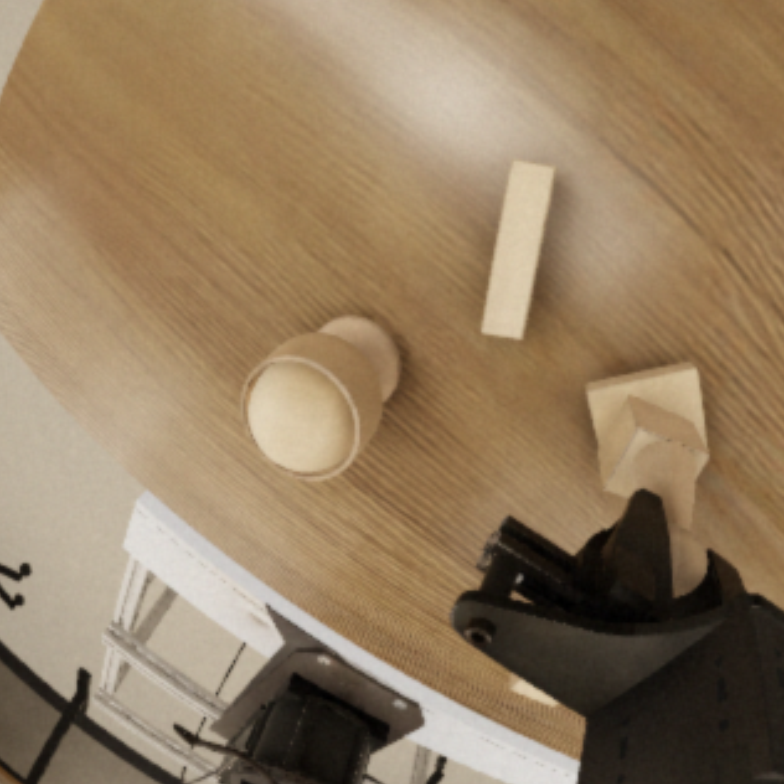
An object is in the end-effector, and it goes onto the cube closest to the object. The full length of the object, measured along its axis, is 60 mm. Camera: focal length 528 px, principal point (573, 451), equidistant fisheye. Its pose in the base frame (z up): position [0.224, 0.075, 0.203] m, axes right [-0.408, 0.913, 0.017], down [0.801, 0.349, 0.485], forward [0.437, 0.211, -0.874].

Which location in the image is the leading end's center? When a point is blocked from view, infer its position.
(663, 469)
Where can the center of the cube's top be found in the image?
(656, 473)
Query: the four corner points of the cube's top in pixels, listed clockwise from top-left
(638, 425), (711, 456), (673, 516), (601, 490)
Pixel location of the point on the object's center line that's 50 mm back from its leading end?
(671, 561)
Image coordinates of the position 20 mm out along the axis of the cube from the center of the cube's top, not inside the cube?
(665, 504)
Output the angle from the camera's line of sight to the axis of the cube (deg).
33°
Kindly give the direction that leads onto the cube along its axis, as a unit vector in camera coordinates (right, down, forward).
[-0.02, -0.49, 0.87]
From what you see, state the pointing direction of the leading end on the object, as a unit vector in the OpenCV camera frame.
[0.09, -0.50, 0.86]
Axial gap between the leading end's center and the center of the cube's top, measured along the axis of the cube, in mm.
1.7 mm
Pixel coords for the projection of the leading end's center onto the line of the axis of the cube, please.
(657, 476)
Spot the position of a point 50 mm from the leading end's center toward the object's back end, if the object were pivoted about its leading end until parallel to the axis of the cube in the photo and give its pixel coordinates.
(691, 559)
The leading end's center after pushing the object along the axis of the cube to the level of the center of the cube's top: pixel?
(662, 467)
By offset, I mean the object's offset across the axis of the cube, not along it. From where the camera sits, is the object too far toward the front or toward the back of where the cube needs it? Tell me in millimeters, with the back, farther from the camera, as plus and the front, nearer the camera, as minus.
-2.0 mm
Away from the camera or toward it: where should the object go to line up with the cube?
Away from it
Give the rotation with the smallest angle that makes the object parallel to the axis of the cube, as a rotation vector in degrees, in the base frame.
[-5, -3, 0]
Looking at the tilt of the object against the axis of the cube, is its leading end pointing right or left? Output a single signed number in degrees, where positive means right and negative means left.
+6
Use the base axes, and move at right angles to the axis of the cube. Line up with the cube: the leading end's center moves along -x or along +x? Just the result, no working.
+x
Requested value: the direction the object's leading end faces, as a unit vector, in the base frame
[-0.06, 0.09, -0.99]
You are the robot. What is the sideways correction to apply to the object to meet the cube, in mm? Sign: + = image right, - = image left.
-2.9 mm
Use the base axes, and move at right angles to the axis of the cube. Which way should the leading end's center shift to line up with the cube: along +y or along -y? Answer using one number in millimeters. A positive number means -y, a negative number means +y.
+0.7
